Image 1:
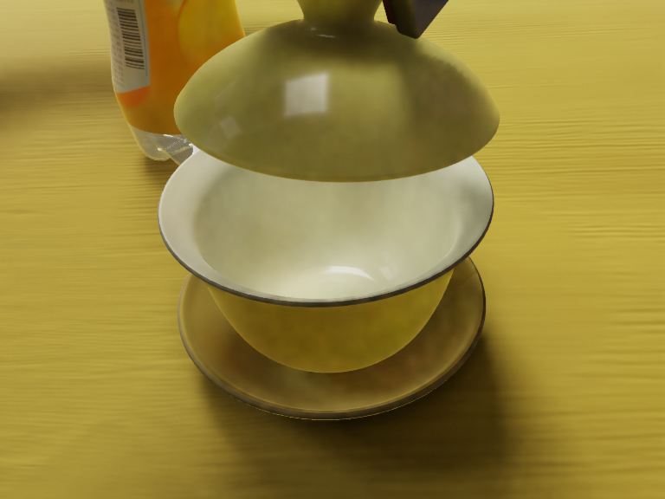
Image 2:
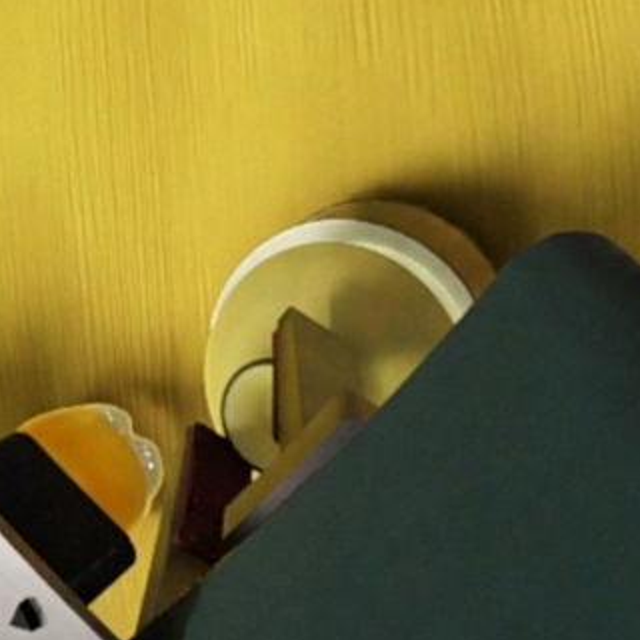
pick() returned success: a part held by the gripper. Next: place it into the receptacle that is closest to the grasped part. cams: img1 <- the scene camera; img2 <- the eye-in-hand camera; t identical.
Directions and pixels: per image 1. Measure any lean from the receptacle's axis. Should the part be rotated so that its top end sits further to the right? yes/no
no
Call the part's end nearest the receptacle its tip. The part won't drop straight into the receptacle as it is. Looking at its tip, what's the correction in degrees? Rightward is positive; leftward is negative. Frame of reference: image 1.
+3°
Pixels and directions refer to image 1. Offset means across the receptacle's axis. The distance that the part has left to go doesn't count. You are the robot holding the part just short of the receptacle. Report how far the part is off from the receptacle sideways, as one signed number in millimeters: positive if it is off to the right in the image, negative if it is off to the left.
+4 mm
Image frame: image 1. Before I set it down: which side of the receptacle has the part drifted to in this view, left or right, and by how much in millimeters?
Right, 4 millimeters
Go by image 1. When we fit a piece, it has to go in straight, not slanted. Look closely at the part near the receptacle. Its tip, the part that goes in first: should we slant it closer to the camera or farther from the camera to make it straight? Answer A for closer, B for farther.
B
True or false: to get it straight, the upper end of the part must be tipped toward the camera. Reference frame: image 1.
True
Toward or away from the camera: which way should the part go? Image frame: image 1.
Away from the camera
